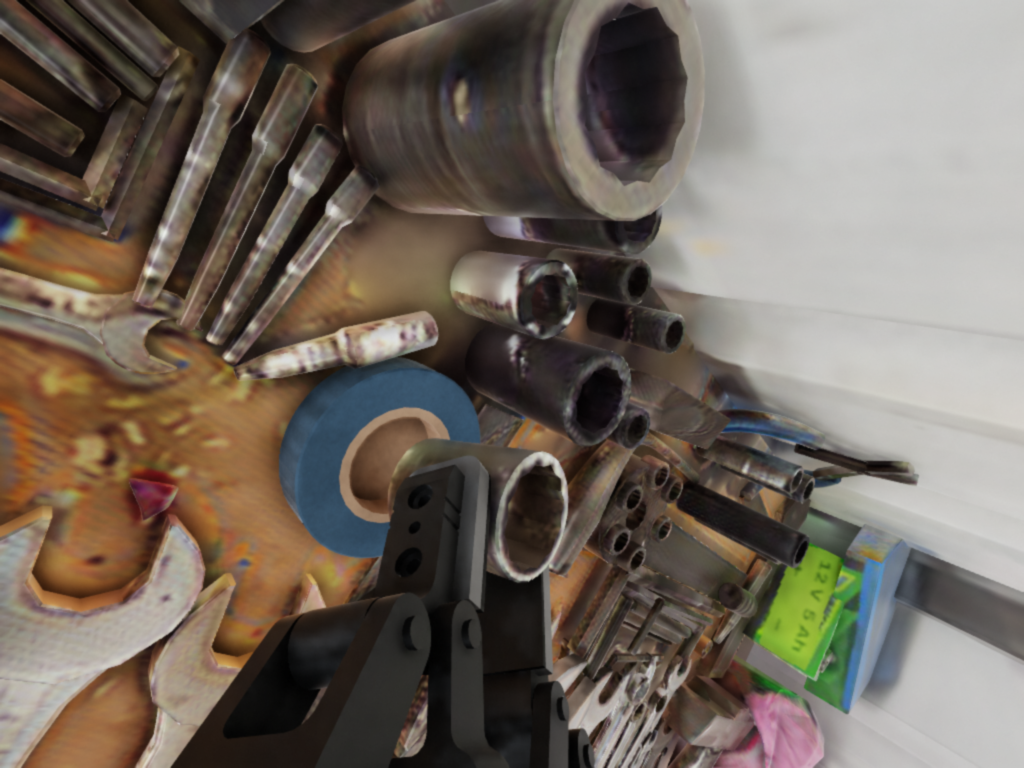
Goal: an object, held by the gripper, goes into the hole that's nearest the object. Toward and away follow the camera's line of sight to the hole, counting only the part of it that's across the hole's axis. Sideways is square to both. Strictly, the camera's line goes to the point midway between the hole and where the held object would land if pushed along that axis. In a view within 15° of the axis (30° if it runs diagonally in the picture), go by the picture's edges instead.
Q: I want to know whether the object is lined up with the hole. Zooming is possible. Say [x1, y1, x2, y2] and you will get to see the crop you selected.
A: [240, 360, 550, 670]
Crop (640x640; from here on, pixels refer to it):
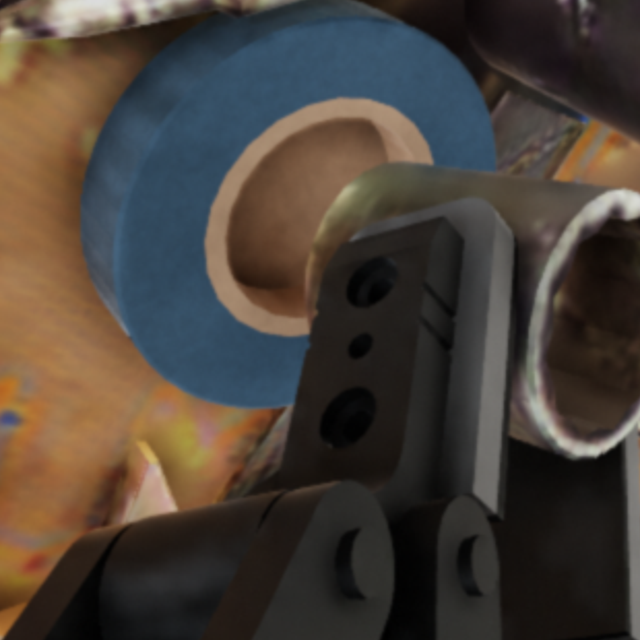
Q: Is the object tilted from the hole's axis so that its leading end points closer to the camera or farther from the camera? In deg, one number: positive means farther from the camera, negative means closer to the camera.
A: -2
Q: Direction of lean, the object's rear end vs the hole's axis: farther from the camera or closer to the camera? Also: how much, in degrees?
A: Farther, 2 degrees
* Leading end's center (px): (388, 268)
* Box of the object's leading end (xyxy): [304, 160, 459, 377]
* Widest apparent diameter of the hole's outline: 223 px
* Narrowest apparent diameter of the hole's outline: 170 px
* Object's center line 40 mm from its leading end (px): (610, 322)
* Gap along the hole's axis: 19 mm
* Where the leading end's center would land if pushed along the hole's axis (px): (326, 217)
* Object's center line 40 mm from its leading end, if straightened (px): (556, 405)
